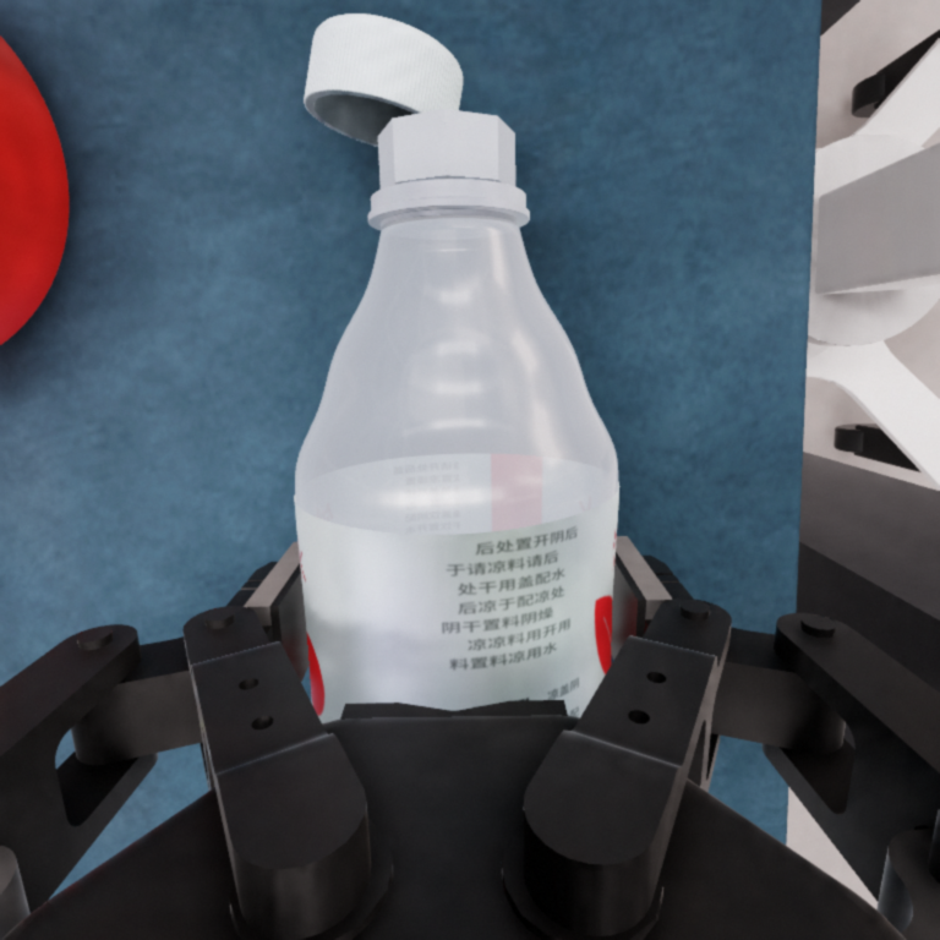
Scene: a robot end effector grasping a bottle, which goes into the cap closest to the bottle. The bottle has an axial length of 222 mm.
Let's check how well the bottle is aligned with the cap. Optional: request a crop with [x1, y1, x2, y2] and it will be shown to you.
[130, 0, 710, 580]
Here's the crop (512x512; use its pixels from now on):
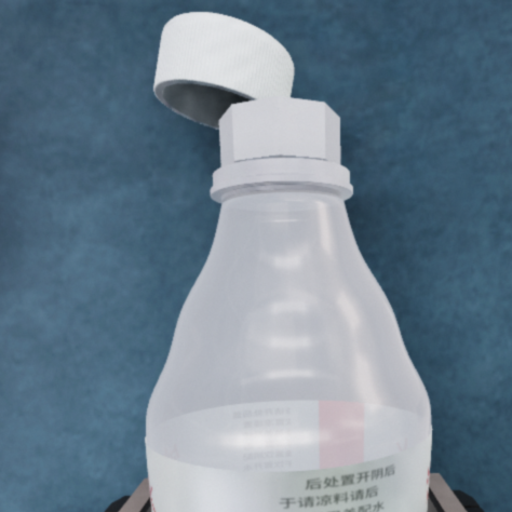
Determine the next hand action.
Tilt the bottle's back end 13 deg left, pivoting on its leading end. Shift the bottle 13.3 mm left and 15.2 mm farther from the camera. Then guide it straight in.
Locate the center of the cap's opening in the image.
[221, 110]
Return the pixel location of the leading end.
[279, 118]
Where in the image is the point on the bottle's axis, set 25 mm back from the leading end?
[283, 237]
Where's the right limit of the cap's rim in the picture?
[277, 125]
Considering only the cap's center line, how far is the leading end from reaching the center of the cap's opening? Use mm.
3.0 mm
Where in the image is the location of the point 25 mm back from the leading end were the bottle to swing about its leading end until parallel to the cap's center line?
[258, 235]
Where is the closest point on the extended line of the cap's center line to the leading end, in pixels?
[218, 123]
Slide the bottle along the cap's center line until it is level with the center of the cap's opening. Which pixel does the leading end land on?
[282, 103]
